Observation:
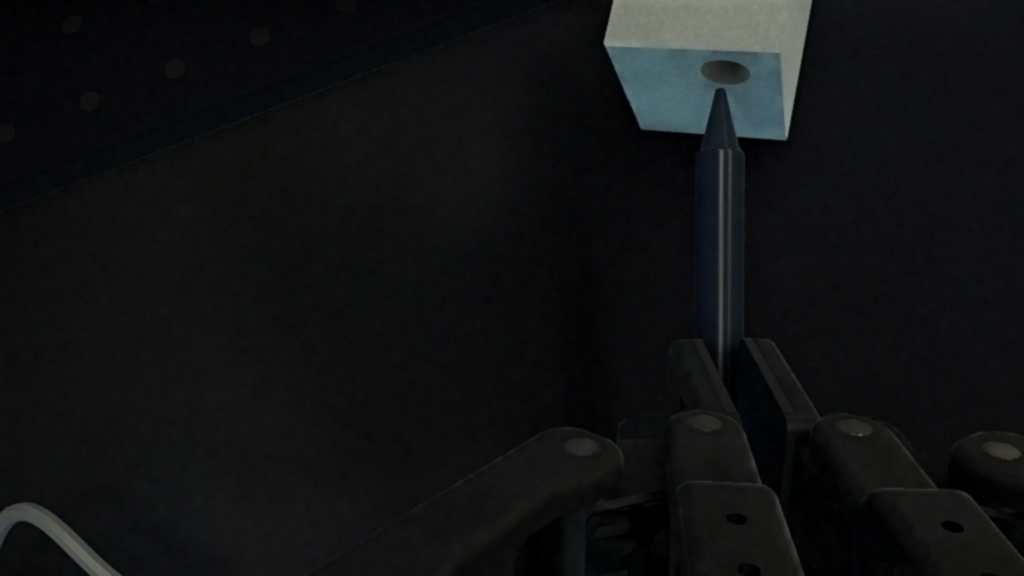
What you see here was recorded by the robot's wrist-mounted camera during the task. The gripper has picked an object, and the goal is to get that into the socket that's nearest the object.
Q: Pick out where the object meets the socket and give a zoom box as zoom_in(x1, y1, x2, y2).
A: zoom_in(550, 0, 870, 320)
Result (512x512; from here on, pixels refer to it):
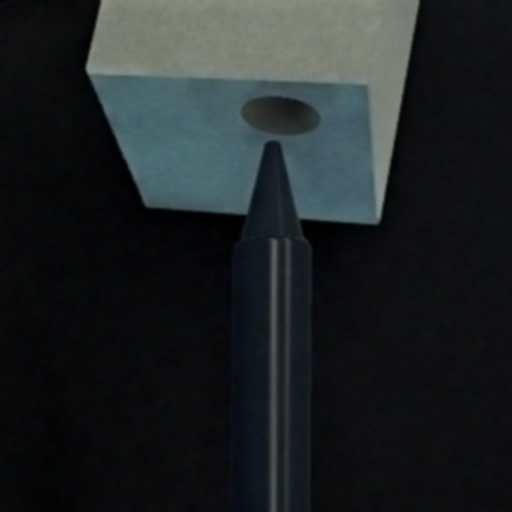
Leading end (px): (272, 142)
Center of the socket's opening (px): (280, 116)
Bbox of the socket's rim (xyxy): [240, 96, 320, 135]
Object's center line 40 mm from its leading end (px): (270, 440)
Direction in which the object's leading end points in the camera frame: [0.04, -0.99, 0.12]
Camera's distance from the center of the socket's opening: 19.6 cm
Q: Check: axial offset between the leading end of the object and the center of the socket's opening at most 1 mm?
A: No
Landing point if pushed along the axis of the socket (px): (282, 93)
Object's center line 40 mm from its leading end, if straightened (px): (215, 428)
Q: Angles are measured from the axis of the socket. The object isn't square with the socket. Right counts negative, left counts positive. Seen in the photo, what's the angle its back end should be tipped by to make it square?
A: 10°
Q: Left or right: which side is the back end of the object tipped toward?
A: Right
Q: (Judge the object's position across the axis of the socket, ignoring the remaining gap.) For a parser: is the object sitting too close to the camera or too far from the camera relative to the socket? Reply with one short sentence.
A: It is too close to the camera.
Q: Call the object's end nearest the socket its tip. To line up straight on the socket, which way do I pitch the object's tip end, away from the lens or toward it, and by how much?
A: Away from the lens, 6°
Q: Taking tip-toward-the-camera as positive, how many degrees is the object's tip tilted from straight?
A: 6 degrees
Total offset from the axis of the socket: 6 mm
